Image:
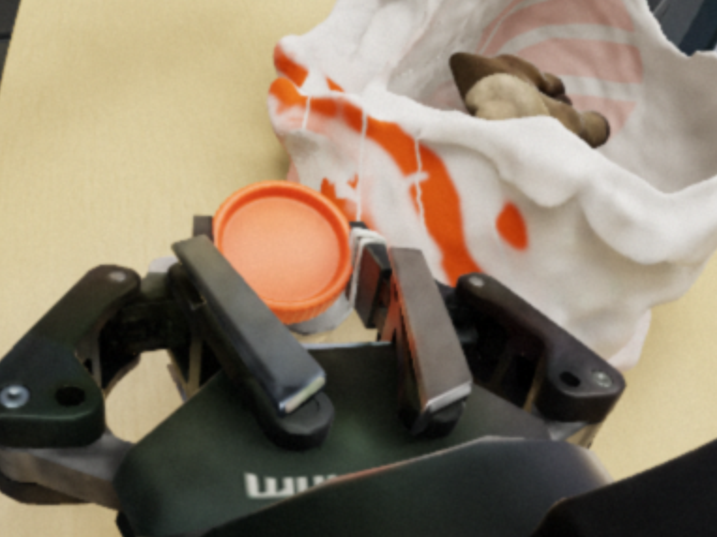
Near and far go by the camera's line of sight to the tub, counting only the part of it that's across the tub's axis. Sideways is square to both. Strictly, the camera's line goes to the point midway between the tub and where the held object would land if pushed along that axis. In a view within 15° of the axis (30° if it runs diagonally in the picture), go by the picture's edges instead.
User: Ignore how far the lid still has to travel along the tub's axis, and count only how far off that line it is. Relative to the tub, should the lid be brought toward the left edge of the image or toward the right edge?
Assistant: It should be brought toward the right edge.
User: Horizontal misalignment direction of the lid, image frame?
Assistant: left
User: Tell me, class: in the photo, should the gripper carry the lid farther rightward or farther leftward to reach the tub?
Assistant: It should carry it farther rightward.
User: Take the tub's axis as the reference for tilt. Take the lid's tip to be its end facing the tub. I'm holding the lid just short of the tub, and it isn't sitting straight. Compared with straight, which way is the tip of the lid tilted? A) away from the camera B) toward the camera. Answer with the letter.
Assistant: A
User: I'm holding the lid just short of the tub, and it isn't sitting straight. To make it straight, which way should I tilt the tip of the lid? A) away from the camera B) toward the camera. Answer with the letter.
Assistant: B
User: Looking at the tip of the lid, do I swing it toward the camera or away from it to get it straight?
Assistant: Toward
